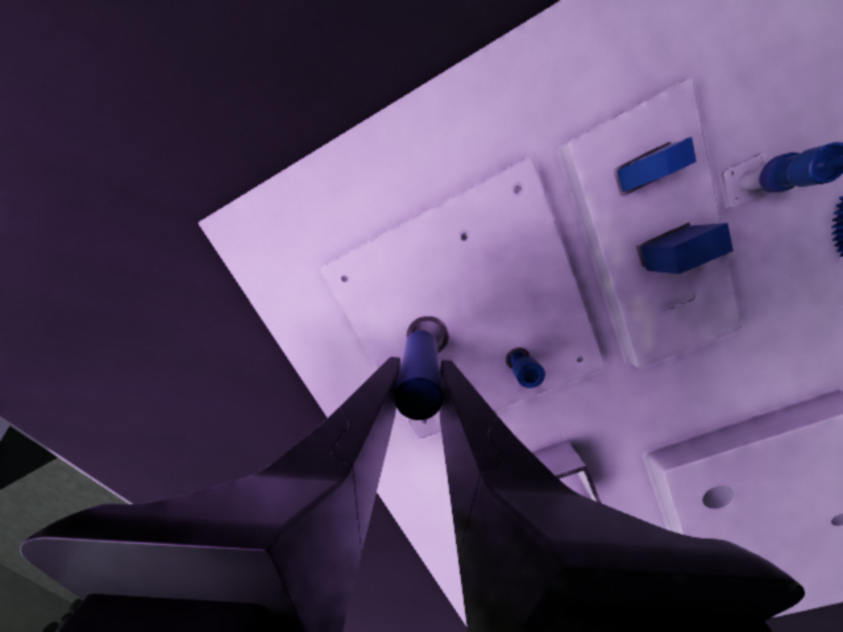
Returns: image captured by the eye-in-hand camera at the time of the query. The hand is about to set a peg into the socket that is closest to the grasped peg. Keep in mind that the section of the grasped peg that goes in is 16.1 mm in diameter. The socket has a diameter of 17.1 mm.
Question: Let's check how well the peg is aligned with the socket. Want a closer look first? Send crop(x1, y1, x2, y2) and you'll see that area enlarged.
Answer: crop(340, 270, 480, 410)
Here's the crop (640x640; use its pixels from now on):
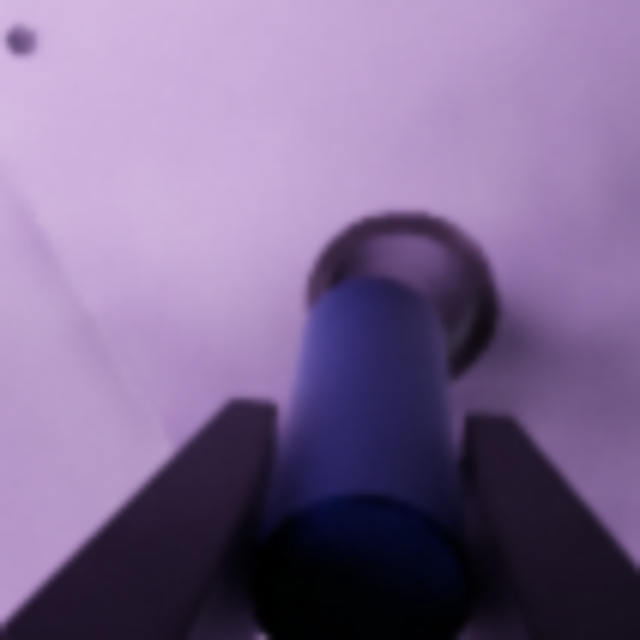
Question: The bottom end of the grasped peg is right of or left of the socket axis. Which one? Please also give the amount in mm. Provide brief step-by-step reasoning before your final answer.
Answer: Leading end at [372, 342], socket at [401, 306]
Gap along the axis ≈ 2.4 mm
Pushed straight in, it lands at [373, 334]
Its miss has a component of 25.2 px left
Scale that way ≈ 8.79 px/mm
Offset = 25.2 / 8.79 = 2.9 mm
Answer: 2.9 mm left
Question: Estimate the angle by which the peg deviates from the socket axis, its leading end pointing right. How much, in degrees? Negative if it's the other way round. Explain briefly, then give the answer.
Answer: Leading end at [372, 342]
30 mm back along its center line: [368, 469]
If it were straight, that would be at [360, 468]
The difference has a component of 8.1 px right
At about 11.43 px/mm, that's 8.1 / 11.43 = 0.7 mm
Its back end leans asin(0.7 / 30) = 1° that way, so its leading end points left
Answer: -1
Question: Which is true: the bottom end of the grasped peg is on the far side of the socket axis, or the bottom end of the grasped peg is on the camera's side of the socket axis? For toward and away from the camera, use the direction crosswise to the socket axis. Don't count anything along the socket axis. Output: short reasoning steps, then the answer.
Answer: Leading end at [372, 342], socket at [401, 306]
Gap along the axis ≈ 2.4 mm
Pushed straight in, it lands at [373, 334]
Its miss has a component of 29.9 px away from the camera
Scale that way ≈ 8.27 px/mm
Offset = 29.9 / 8.27 = 3.6 mm
Answer: far side
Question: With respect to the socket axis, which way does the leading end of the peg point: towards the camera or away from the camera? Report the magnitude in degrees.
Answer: 0°
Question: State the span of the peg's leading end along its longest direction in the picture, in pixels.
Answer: 143
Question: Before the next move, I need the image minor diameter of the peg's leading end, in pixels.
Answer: 133
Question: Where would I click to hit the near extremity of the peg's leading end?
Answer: [377, 274]
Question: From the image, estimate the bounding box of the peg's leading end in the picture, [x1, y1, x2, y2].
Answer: [301, 274, 444, 407]
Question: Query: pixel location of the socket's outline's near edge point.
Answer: [406, 233]
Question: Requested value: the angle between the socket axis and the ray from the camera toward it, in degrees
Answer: 20
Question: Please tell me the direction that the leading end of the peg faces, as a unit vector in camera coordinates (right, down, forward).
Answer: [0.01, -0.26, 0.96]
